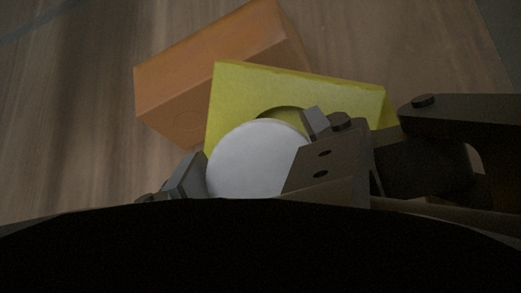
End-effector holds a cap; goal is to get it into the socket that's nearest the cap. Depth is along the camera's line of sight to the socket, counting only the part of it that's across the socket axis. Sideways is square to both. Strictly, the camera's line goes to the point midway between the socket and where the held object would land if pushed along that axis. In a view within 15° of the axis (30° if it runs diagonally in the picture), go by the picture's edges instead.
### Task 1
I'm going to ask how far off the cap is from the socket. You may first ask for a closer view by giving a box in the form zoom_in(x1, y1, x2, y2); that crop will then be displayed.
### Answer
zoom_in(160, 40, 380, 260)
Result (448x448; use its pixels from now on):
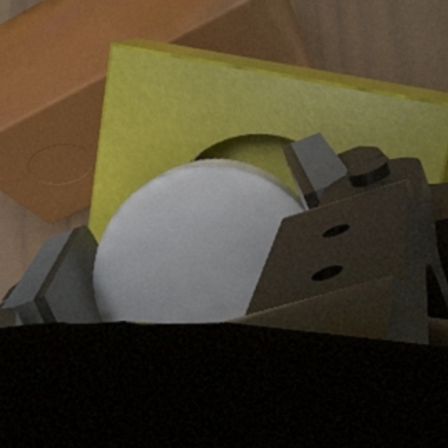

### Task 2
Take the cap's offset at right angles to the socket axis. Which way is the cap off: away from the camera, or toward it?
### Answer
toward

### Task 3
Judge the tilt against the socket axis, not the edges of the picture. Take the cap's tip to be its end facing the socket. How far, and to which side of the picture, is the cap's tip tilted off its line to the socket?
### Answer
3° to the left

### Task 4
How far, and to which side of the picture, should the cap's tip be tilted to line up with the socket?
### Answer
3° to the right

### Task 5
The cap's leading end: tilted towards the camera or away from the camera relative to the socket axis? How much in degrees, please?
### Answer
away, 11°

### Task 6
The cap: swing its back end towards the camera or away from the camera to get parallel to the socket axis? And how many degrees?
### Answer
away, 11°
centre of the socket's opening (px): [260, 233]
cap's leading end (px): [216, 264]
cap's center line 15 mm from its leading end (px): [211, 280]
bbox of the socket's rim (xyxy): [163, 134, 362, 328]
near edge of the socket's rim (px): [312, 149]
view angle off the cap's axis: 10°
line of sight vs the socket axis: 17°
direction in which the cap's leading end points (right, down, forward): [0.07, -0.11, 0.99]
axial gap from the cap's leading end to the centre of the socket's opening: 35.5 mm
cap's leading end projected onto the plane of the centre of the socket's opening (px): [249, 215]
